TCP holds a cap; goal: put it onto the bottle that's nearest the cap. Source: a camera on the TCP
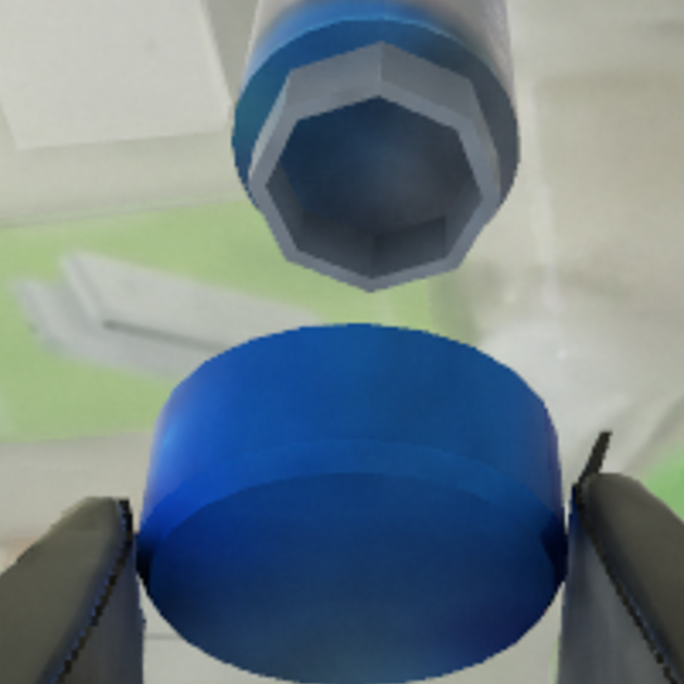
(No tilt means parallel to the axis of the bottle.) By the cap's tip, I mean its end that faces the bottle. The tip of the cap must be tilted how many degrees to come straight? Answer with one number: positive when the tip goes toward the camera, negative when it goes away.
-9°

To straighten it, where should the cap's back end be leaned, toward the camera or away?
It should be leaned toward the camera.
